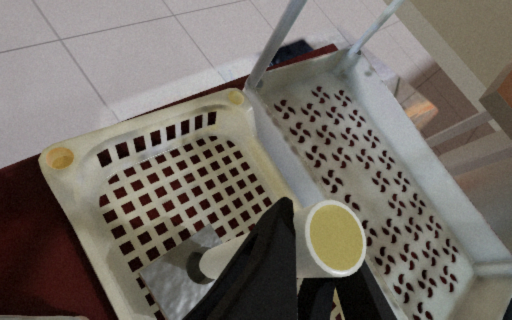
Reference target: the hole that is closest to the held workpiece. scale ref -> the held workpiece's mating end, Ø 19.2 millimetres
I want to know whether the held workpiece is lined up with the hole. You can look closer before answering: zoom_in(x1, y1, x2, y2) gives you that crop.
zoom_in(150, 220, 250, 320)
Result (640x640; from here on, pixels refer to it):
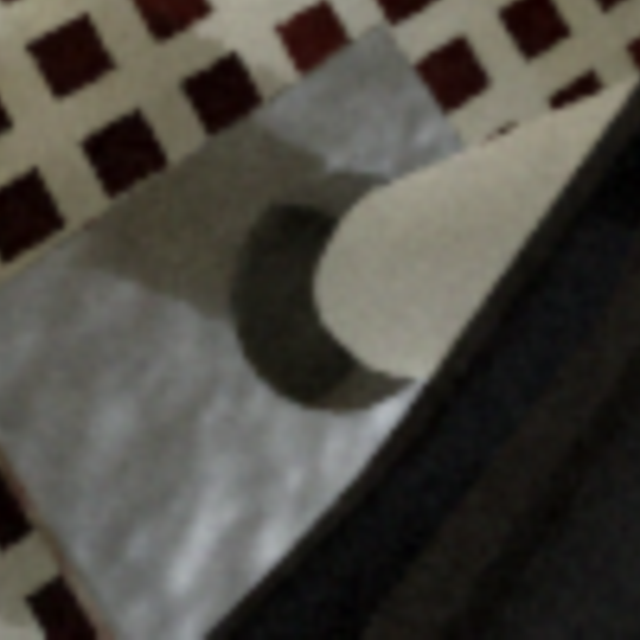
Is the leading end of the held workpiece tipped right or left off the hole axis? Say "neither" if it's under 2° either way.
neither
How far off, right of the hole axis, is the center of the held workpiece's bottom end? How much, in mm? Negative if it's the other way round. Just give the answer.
3
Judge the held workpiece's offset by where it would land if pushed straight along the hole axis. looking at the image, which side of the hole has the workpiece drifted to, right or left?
right
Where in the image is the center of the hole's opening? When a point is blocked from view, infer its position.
(346, 288)
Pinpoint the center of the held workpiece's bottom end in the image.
(381, 283)
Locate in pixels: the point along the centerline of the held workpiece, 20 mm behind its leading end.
(428, 272)
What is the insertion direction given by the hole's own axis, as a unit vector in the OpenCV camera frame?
[-0.38, 0.38, 0.84]
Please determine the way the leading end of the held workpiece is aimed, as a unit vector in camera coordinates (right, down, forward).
[-0.38, 0.38, 0.84]
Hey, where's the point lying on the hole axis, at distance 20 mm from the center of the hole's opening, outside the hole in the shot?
(388, 277)
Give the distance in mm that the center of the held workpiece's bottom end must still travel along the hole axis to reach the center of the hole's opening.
Can't tell exactly from nearly end-on: about 0 to 6 mm. A side view would help.
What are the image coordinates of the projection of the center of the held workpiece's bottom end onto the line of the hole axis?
(352, 287)
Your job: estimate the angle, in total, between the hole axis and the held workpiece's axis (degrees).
0
